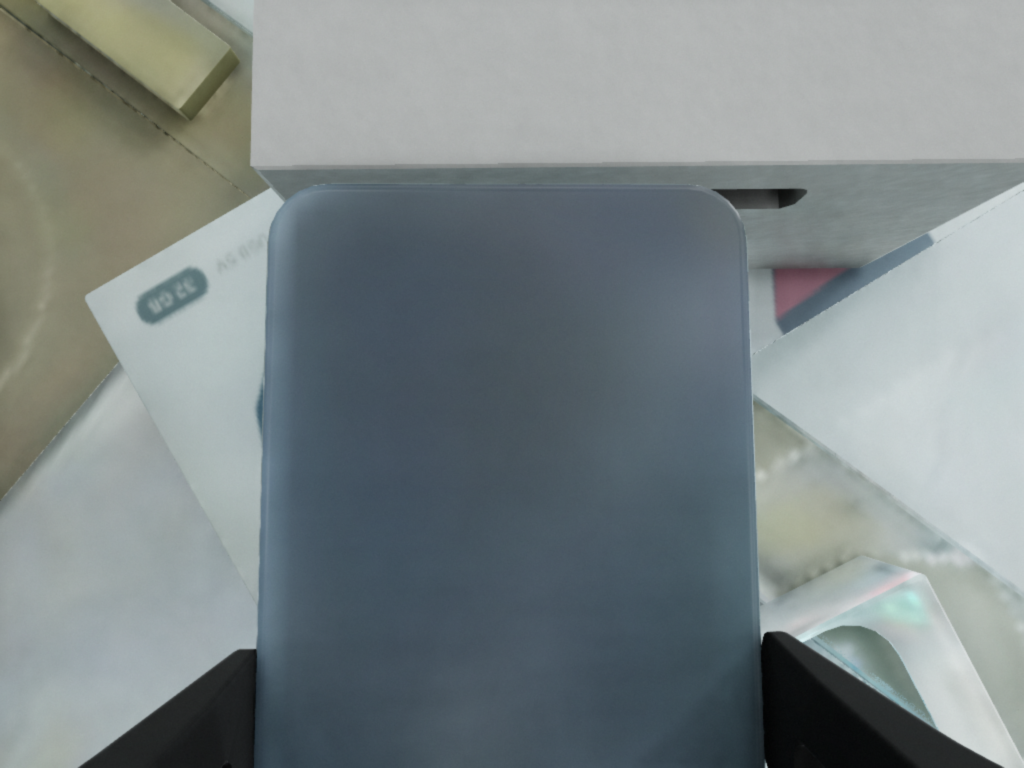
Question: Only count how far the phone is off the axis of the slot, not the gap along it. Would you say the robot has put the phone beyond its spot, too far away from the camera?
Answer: No
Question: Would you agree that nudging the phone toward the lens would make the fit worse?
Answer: Yes
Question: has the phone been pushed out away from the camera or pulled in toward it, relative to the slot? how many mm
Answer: pulled in toward the camera, 30.5 mm
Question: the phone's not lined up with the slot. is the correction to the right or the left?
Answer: to the right
